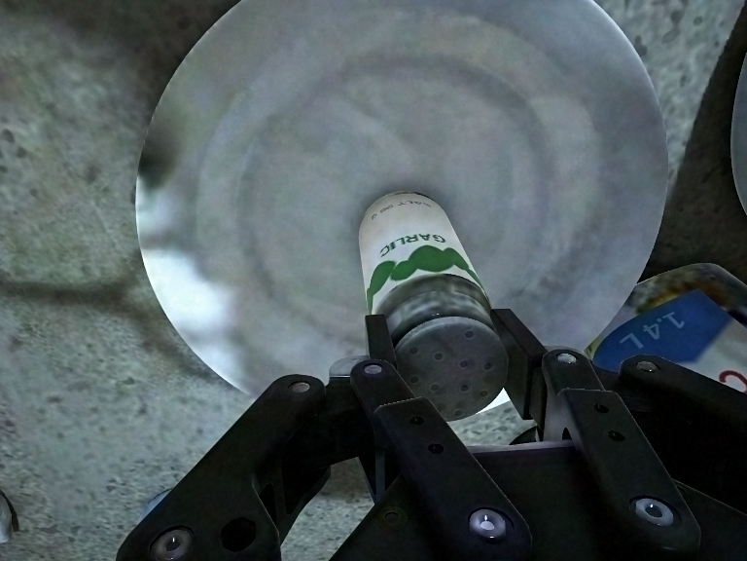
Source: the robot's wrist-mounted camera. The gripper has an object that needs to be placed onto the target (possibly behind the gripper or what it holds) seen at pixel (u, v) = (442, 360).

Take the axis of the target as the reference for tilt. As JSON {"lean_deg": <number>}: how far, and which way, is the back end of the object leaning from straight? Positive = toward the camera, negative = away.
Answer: {"lean_deg": 6}

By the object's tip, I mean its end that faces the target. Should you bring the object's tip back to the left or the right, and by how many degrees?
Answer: The right, 2°

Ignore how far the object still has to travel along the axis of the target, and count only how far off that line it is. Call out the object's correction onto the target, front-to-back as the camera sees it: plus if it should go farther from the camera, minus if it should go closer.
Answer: +2.0 mm

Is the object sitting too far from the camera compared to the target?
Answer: No

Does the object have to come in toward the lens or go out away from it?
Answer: out
